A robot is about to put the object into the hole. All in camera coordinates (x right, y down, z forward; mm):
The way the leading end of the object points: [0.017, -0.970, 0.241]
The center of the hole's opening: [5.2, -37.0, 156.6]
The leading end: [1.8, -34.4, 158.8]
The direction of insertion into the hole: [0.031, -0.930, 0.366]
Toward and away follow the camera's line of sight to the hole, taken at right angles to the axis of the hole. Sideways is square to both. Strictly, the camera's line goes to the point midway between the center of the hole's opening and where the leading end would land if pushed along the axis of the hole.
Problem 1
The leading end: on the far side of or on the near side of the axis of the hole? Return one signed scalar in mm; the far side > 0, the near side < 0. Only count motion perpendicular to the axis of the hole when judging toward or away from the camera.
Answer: +3.0
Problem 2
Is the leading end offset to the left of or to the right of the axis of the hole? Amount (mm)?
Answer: Left, 3.4 mm
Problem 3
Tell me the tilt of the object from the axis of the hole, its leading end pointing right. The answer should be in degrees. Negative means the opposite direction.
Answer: -1
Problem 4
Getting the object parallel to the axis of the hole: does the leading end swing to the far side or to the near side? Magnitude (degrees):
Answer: Far side, 8°
